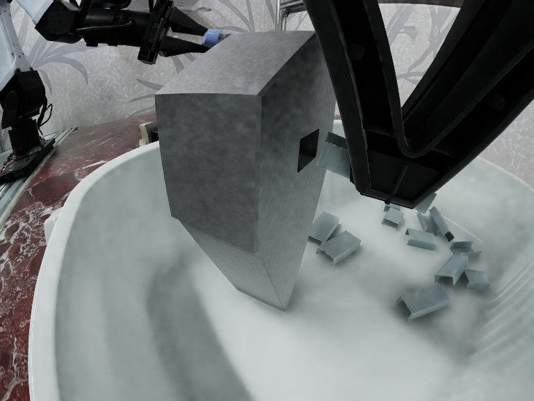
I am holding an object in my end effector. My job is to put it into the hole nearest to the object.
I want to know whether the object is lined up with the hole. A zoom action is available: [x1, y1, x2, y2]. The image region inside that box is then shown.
[250, 90, 360, 200]
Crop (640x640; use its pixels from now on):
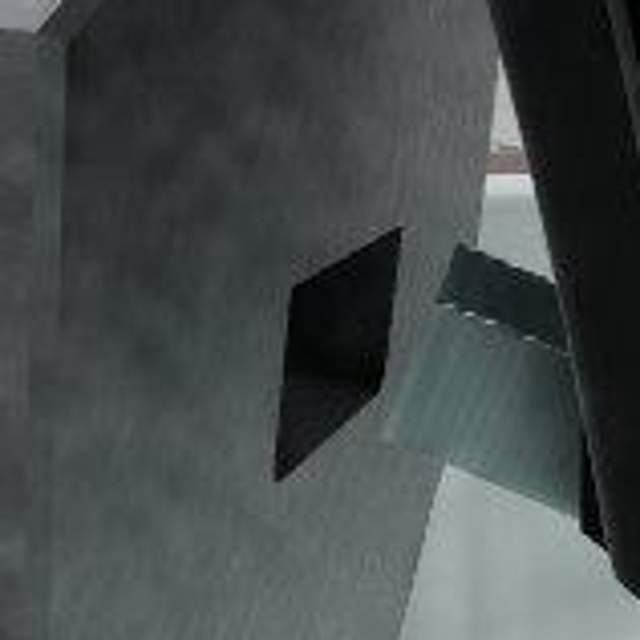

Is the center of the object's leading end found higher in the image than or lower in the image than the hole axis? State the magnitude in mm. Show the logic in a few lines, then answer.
Leading end at (422, 332), hole at (343, 345)
Gap along the axis ≈ 4.3 mm
Pushed straight in, it lands at (327, 312)
Its miss has a component of 28.5 px up in the image
Scale that way ≈ 22.29 px/mm
Offset = 28.5 / 22.29 = 1.3 mm
Answer: 1.3 mm higher

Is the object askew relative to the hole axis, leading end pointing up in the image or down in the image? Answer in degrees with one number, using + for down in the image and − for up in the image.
-10

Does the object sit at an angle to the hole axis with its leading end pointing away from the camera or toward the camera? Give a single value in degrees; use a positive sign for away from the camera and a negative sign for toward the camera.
-13

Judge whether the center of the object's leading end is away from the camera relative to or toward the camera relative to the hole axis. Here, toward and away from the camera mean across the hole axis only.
Toward

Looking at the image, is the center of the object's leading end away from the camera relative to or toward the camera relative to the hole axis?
Toward

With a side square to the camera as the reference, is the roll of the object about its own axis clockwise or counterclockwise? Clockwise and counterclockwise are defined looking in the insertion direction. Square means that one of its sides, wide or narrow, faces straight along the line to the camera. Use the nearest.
Counterclockwise

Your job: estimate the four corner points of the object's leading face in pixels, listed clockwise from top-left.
(458, 241), (413, 358), (377, 442), (433, 300)

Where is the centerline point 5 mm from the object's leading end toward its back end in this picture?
(531, 377)

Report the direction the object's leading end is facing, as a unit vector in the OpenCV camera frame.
[-0.91, -0.39, 0.14]

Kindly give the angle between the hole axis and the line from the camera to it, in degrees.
74

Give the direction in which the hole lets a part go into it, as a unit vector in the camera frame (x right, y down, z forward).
[-0.88, -0.27, 0.39]

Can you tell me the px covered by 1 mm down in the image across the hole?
21.7

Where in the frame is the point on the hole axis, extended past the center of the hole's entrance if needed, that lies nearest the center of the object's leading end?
(433, 365)
